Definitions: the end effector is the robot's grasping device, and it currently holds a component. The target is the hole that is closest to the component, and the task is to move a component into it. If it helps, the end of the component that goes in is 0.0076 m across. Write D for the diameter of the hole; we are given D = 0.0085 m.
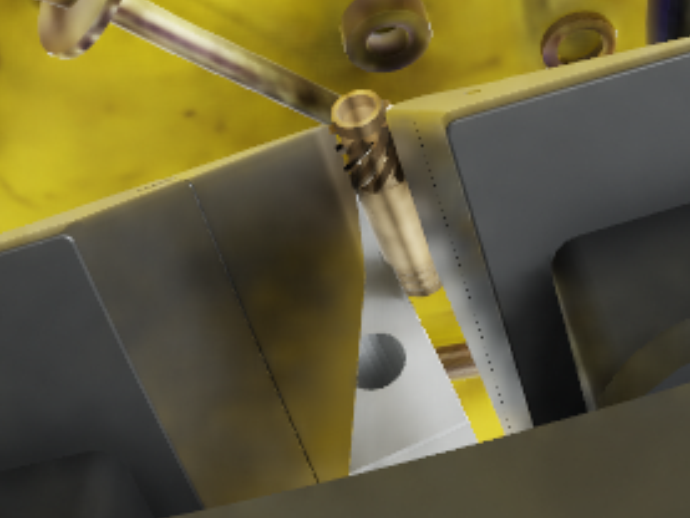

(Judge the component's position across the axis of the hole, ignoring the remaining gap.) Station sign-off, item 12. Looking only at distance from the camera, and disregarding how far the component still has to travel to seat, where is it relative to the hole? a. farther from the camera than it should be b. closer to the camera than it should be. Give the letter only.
a

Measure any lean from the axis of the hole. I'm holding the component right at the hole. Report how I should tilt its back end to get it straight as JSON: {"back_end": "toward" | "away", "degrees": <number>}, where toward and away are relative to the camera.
{"back_end": "toward", "degrees": 4}

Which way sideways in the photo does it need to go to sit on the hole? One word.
left
